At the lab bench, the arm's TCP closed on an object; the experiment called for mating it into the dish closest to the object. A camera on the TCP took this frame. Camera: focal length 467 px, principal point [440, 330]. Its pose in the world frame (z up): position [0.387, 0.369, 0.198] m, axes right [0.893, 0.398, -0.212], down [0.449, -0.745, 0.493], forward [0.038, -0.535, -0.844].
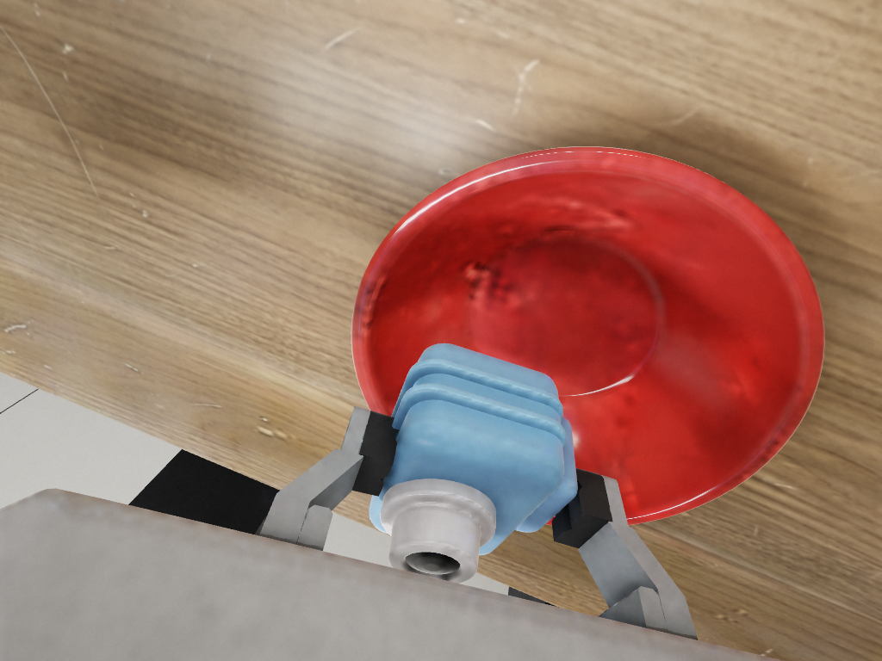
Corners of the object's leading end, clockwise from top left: [432, 334], [560, 374], [489, 466], [387, 438]
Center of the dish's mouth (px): [560, 381]
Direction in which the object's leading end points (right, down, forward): [0.11, -0.67, 0.74]
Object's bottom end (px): [465, 409]

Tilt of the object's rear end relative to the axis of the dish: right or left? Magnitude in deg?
Right, 6°

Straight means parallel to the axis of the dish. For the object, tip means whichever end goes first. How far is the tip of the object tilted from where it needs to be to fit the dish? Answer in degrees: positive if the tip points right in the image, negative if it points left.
-6°

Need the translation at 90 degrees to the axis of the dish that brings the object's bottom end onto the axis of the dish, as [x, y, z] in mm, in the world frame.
[29.4, 13.0, 0.0]
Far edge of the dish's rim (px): [534, 517]
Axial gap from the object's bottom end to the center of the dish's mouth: 23.8 mm

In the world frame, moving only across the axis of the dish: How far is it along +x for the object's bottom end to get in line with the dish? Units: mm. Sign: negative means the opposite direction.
+29.4
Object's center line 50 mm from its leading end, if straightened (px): [432, 534]

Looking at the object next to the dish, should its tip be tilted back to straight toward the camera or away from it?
Its tip should be tilted back away from the camera.

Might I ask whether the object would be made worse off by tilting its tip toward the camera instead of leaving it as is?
Yes
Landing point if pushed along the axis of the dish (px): [475, 370]
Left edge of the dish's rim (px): [363, 353]

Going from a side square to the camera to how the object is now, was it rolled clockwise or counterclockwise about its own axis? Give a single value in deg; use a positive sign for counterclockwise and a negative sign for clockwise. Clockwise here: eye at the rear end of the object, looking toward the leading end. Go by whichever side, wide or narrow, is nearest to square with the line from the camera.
-17

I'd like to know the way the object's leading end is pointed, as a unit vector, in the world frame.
[-0.17, 0.15, -0.97]

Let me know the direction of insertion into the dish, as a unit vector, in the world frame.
[0.00, 0.00, -1.00]
